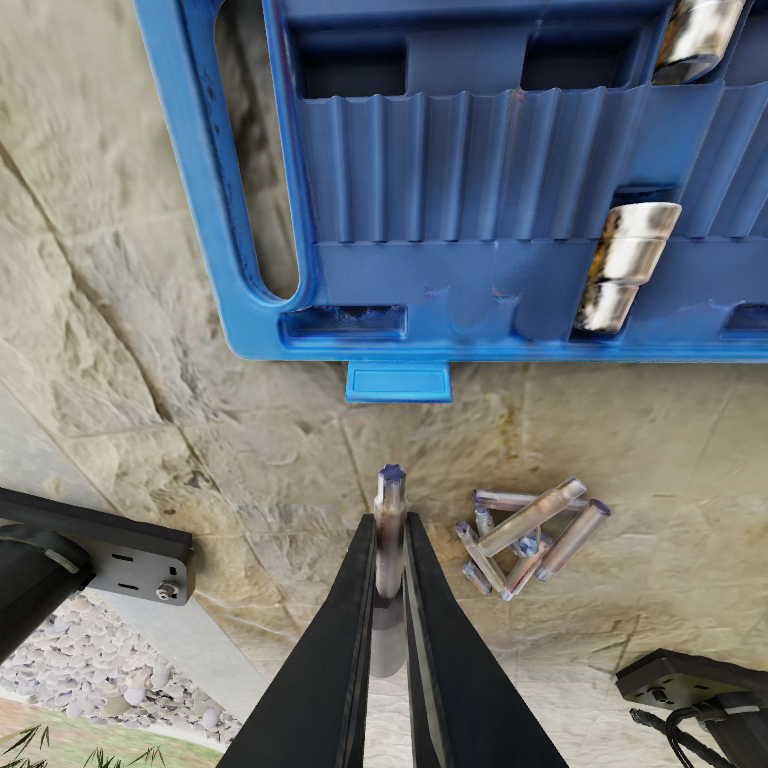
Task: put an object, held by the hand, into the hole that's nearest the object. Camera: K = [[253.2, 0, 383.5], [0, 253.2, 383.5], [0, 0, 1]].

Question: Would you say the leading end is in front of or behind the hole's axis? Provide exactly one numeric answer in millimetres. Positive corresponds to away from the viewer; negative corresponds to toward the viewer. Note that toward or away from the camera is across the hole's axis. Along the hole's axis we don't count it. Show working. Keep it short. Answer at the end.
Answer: Leading end at (387, 585), hole at (381, 591)
Gap along the axis ≈ 0.8 mm
Pushed straight in, it lands at (387, 586)
Its miss has a component of 4.2 px away from the viewer
Scale that way ≈ 2.6 px/mm
Offset = 4.2 / 2.6 = 1.6 mm
=> 1.6
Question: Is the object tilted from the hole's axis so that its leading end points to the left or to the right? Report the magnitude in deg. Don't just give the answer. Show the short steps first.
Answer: Leading end at (387, 585)
50 mm back along its center line: (390, 520)
If it were straight, that would be at (387, 506)
The difference has a component of 2.4 px to the right
At about 2.84 px/mm, that's 2.4 / 2.84 = 0.8 mm
Its rear end leans asin(0.8 / 50) = 1° that way, so its leading end points to the left
=> 1° left
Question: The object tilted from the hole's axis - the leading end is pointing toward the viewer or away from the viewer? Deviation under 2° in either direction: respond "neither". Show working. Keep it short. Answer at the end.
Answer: Leading end at (387, 585)
50 mm back along its center line: (390, 520)
If it were straight, that would be at (387, 506)
The difference has a component of 13.5 px toward the viewer
At about 2.51 px/mm, that's 13.5 / 2.51 = 5.4 mm
Its rear end leans asin(5.4 / 50) = 6° that way, so its leading end points away from the viewer
=> Away
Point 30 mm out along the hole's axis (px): (380, 547)
